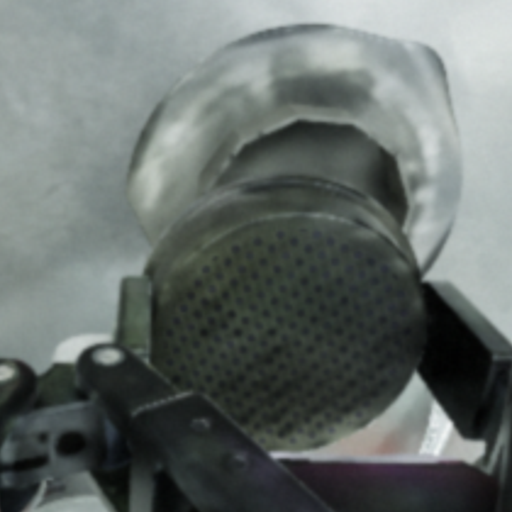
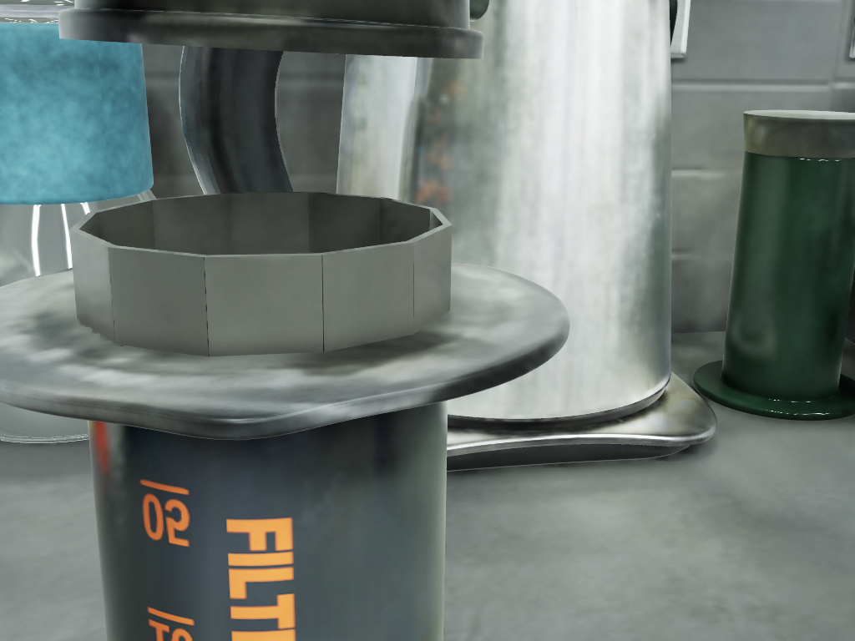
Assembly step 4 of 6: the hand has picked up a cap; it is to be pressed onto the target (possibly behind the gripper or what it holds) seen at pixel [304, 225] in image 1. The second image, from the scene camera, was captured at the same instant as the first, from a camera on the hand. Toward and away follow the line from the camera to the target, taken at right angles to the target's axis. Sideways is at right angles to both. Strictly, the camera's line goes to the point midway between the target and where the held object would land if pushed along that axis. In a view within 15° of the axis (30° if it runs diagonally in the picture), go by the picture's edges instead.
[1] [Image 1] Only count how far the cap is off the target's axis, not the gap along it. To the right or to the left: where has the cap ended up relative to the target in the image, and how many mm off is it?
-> To the left, 18 mm

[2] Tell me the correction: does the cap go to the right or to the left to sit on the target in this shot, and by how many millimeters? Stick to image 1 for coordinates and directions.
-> To the right, 18 millimeters

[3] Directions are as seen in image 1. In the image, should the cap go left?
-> No

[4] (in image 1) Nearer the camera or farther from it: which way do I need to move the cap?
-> Nearer the camera.

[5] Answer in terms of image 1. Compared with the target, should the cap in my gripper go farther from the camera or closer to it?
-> It should go closer to the camera.

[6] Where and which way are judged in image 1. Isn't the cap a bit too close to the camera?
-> No
